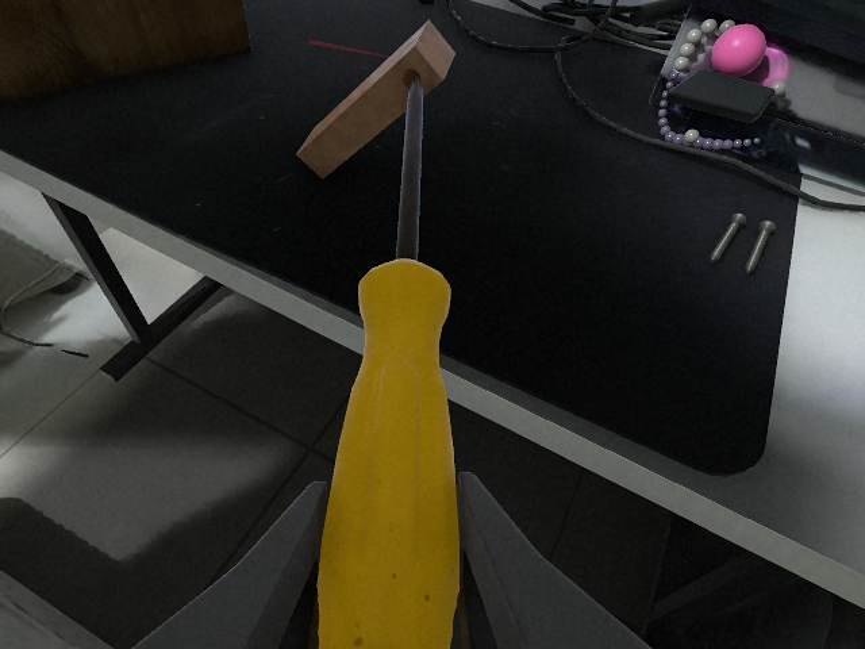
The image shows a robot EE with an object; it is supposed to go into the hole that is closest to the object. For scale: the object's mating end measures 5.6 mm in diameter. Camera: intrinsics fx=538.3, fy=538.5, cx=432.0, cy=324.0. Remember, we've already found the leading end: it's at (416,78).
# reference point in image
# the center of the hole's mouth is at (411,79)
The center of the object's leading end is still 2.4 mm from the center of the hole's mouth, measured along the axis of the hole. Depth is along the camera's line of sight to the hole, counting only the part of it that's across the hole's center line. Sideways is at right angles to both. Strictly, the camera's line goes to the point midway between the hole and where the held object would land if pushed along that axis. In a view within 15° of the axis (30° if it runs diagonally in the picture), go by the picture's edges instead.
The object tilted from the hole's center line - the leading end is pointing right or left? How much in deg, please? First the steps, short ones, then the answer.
Leading end at (416,78)
50 mm back along its center line: (412,152)
If it were straight, that would be at (381,147)
The difference has a component of 29.5 px right
At about 2.99 px/mm, that's 29.5 / 2.99 = 9.9 mm
Its back end leans asin(9.9 / 50) = 11° that way, so its leading end points left
=> left, 11°
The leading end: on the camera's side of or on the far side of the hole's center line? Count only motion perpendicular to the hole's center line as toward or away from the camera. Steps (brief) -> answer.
Leading end at (416,78), hole at (411,79)
Gap along the axis ≈ 2.4 mm
Pushed straight in, it lands at (417,75)
Its miss has a component of 6.4 px towards the camera
Scale that way ≈ 2.3 px/mm
Offset = 6.4 / 2.3 = 2.8 mm
=> camera's side
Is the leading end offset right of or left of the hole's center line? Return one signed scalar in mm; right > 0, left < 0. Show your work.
Leading end at (416,78), hole at (411,79)
Gap along the axis ≈ 2.4 mm
Pushed straight in, it lands at (417,75)
Its miss has a component of 4.2 px right
Scale that way ≈ 2.56 px/mm
Offset = 4.2 / 2.56 = 1.6 mm
=> 1.6
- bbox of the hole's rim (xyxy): [401, 68, 421, 89]
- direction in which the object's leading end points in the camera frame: [0.01, -0.79, 0.61]
